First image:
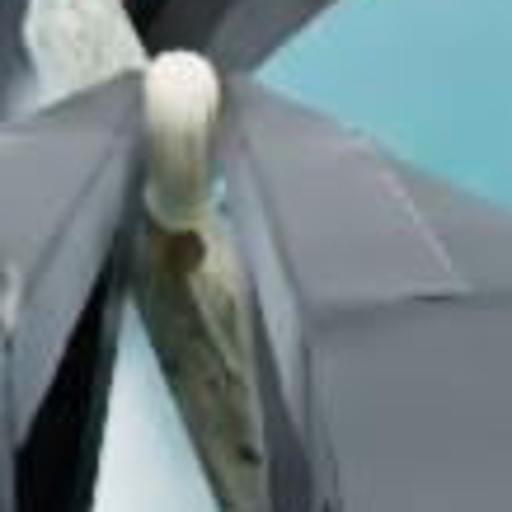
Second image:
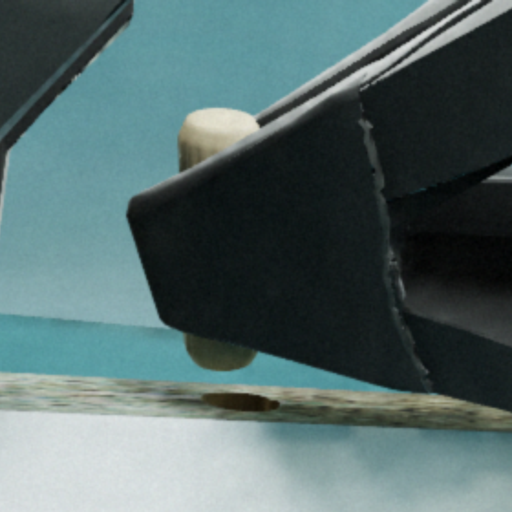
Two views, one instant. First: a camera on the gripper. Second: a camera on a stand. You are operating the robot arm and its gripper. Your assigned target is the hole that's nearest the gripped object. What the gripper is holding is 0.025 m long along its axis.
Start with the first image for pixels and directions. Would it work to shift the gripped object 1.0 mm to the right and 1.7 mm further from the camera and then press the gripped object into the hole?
Not yet. That move goes the wrong way. Swing the gripped object's back end 14° to the right and 7° further from the camera, pivoting on its bottom. Move the gripped object 1.0 mm to the right and 1.7 mm nearer to the camera. Then push it straight in.
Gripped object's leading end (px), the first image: (181, 211)
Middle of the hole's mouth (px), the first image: (175, 247)
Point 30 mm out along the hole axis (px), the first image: (250, 78)
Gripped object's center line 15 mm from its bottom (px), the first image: (181, 129)
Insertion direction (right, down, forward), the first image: [-0.29, 0.70, 0.66]
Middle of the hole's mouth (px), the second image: (240, 401)
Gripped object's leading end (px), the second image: (223, 359)
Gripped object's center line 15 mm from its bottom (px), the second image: (221, 218)
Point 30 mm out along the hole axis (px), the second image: (257, 97)
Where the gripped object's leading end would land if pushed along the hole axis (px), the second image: (221, 399)
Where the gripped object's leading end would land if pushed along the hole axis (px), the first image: (172, 233)
